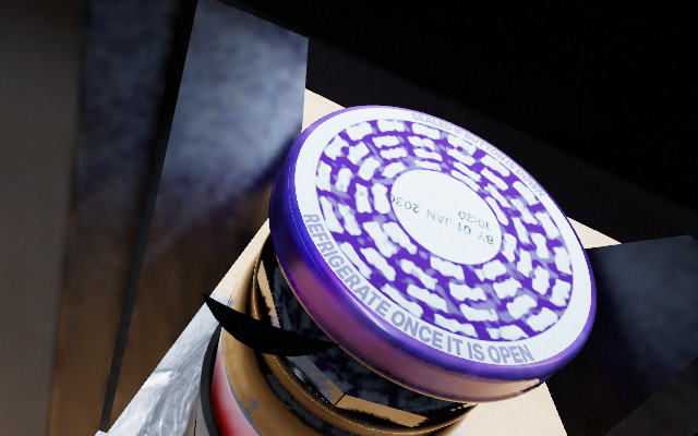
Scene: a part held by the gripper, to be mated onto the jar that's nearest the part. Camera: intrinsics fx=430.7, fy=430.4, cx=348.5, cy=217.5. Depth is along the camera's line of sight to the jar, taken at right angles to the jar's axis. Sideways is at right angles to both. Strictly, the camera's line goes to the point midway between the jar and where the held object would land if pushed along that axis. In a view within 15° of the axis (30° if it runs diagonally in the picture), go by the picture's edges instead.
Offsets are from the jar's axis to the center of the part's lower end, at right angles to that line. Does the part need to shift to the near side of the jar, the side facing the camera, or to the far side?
near

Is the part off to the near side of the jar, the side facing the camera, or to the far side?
far

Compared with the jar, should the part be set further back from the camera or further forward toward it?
Further forward

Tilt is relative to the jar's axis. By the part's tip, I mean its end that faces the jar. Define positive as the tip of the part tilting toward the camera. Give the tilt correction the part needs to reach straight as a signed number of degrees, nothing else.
-4.3

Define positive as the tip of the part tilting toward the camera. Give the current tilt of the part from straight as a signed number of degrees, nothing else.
4.3

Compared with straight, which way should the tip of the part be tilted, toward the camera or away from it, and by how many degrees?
Away from the camera, 4.3°
